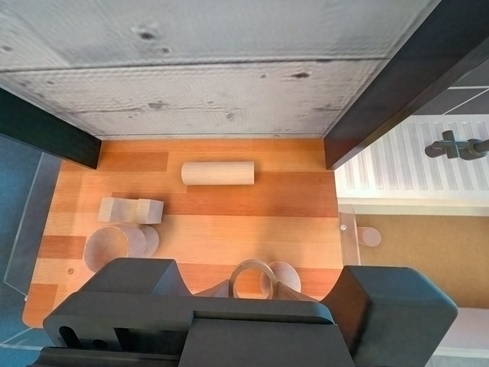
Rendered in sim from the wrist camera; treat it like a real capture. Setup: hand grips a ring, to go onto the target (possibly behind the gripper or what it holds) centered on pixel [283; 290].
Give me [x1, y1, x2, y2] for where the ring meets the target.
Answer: [190, 230, 310, 350]
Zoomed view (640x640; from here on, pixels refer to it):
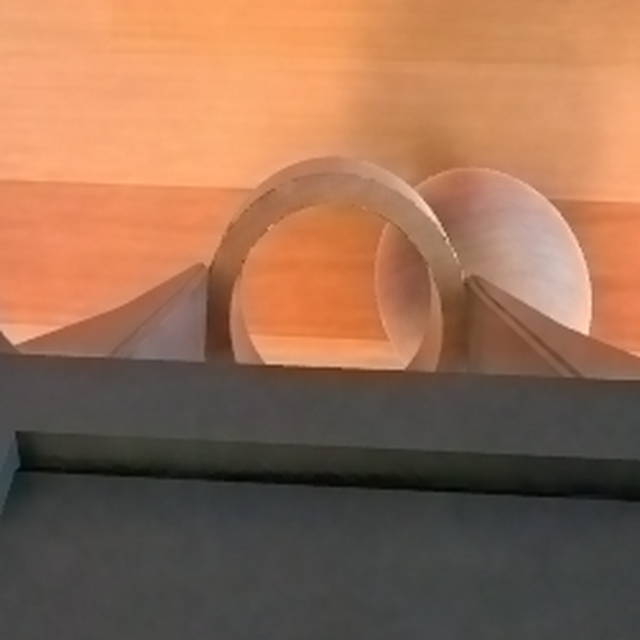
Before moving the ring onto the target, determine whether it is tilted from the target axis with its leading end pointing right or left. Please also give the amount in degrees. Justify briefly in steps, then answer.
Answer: Leading end at (335, 289)
10 mm back along its center line: (335, 308)
If it were straight, that would be at (334, 313)
The difference has a component of 1.6 px right
At about 6.37 px/mm, that's 1.6 / 6.37 = 0.3 mm
Its rear end leans asin(0.3 / 10) = 2° that way, so its leading end points left
Final answer: Left, 2°
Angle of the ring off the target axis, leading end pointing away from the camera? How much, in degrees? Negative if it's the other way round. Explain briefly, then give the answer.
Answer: If it were straight, the ring would be seen about 19° from end-on
It's seen about 15° from end-on
Its rear end leans 19 - 15 = 4° closer to the camera, so its leading end points farther from the camera
Final answer: 4
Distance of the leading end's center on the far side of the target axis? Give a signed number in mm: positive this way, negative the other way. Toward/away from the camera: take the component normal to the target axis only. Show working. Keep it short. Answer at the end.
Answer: Leading end at (335, 289), target at (498, 326)
Gap along the axis ≈ 7.8 mm
Pushed straight on, it lands at (335, 272)
Its miss has a component of 84.9 px closer to the camera
Scale that way ≈ 6.37 px/mm
Offset = 84.9 / 6.37 = 13.3 mm
Final answer: -13.3
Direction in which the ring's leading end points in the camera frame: [0.04, 0.27, 0.96]
